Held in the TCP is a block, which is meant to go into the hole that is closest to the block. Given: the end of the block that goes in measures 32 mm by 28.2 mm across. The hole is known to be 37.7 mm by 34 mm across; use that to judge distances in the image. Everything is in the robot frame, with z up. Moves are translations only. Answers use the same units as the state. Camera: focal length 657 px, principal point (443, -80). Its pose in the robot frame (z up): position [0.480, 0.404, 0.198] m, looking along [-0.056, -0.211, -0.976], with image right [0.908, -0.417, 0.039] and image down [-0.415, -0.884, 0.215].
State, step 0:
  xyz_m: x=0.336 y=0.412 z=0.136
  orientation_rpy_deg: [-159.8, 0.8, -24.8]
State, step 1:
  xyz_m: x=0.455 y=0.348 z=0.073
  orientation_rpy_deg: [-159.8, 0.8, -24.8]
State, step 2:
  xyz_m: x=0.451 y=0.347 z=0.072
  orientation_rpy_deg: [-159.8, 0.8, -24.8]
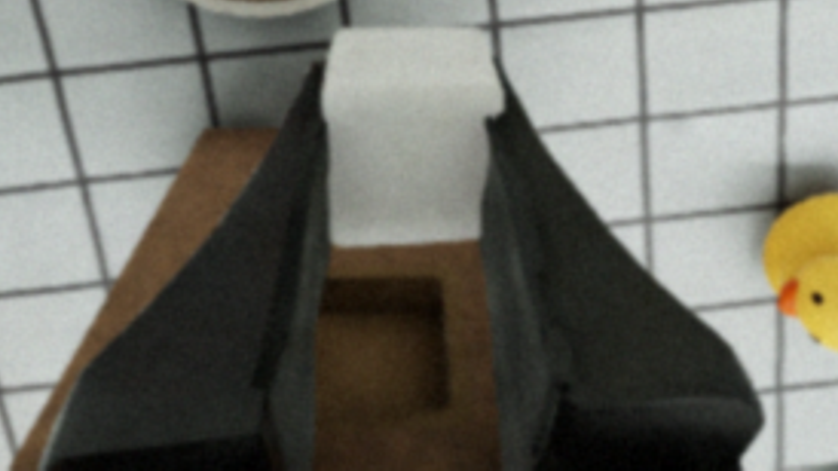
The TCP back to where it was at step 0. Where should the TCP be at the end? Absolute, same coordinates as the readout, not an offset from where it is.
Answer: x=0.336 y=0.412 z=0.136
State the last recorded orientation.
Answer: [-159.8, 0.8, -24.8]
